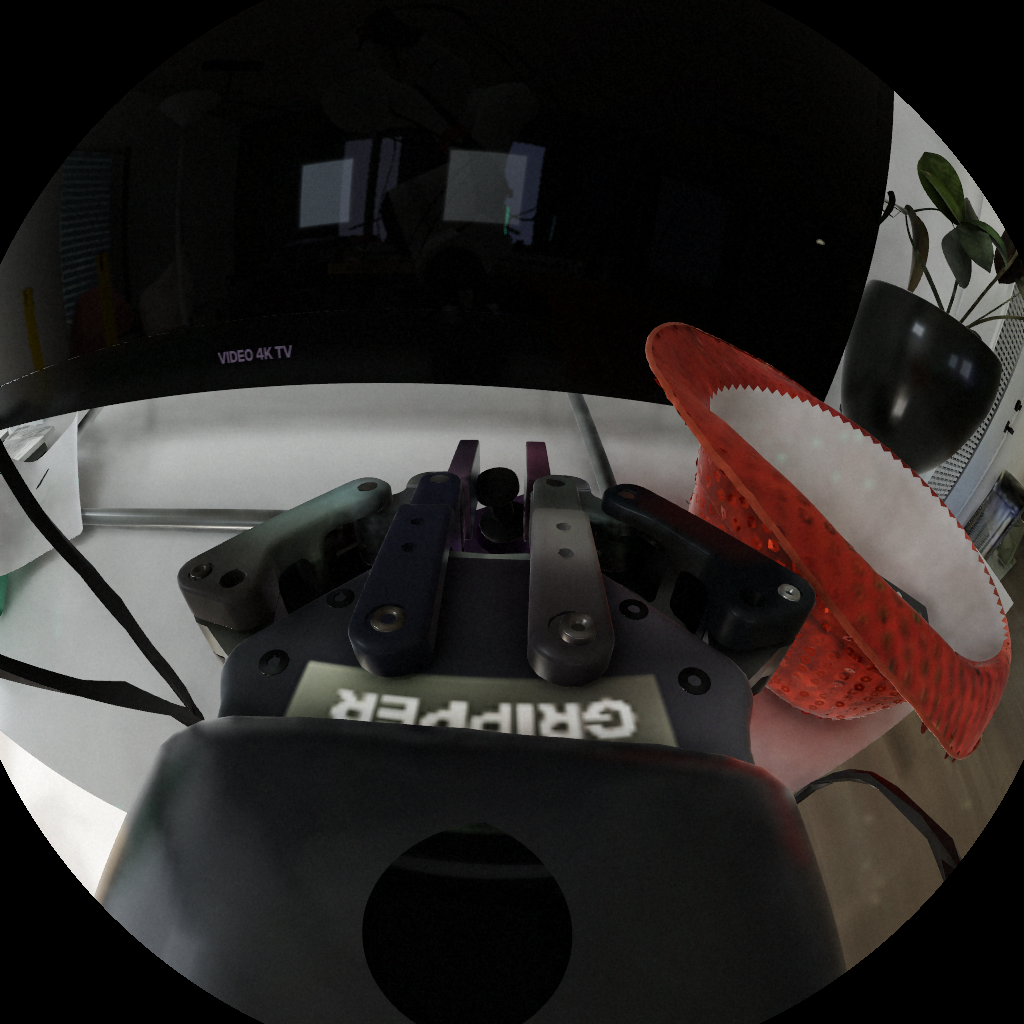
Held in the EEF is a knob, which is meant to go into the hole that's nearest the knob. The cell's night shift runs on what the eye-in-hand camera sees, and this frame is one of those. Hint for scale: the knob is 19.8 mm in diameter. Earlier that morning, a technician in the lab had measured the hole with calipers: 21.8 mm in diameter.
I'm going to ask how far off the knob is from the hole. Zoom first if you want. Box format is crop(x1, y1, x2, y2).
crop(440, 460, 560, 580)
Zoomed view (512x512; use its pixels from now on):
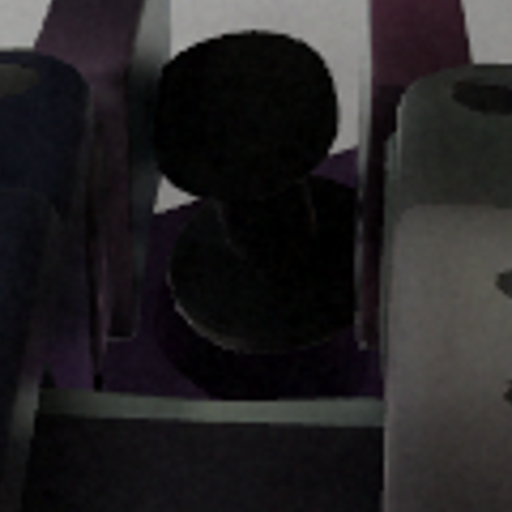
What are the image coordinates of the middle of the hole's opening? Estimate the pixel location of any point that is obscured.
[272, 321]
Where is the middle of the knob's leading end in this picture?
[282, 272]
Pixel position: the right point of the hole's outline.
[393, 338]
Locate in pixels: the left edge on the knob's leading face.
[174, 277]
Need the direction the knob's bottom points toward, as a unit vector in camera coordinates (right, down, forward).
[0.17, 0.69, 0.70]
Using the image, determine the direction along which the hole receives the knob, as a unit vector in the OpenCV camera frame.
[-0.12, 0.74, 0.66]
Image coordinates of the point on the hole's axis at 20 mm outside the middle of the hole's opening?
[297, 150]
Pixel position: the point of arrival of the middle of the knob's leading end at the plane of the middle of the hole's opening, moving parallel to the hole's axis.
[277, 308]
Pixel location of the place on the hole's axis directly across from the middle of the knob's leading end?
[278, 285]
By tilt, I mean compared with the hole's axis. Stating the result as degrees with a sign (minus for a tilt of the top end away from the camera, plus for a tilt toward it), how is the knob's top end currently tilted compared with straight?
+5.6°
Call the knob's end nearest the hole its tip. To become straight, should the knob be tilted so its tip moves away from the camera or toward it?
It should be tilted so its tip moves toward the camera.
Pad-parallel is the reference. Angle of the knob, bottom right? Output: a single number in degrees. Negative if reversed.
11.2
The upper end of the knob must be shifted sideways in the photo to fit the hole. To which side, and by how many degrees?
Right, 15.7°
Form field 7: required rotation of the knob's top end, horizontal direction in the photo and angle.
Right, 15.7°
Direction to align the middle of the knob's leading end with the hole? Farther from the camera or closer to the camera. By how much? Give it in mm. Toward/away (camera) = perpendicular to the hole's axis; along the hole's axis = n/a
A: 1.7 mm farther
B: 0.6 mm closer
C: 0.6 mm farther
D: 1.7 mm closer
D
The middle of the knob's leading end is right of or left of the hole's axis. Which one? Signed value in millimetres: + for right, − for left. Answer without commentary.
0.2
